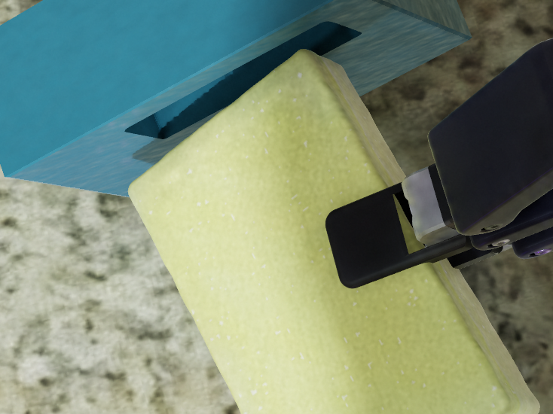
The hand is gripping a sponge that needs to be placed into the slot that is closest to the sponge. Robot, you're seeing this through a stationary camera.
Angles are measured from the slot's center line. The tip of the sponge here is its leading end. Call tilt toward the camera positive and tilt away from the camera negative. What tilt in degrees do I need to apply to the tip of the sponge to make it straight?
+9°
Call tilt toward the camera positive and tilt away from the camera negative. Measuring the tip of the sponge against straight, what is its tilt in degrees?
-9°
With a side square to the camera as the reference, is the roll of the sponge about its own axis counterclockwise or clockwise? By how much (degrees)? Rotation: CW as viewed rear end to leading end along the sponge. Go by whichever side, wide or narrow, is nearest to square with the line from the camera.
Counterclockwise, 20°
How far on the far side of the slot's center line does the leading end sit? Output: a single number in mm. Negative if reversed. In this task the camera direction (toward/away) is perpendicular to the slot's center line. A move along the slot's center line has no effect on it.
8
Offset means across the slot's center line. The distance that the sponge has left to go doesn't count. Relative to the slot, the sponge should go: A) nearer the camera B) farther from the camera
A
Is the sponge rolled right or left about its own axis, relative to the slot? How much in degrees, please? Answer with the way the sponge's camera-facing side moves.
Right, 1°
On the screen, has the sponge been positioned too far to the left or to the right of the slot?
It has been positioned too far to the left.
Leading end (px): (230, 122)
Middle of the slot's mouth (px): (241, 82)
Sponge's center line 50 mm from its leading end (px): (309, 267)
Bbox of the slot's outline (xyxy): [121, 19, 363, 140]
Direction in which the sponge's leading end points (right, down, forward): [-0.42, -0.79, 0.45]
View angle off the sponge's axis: 64°
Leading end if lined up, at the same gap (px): (250, 105)
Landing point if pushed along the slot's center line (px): (221, 99)
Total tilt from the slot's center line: 11°
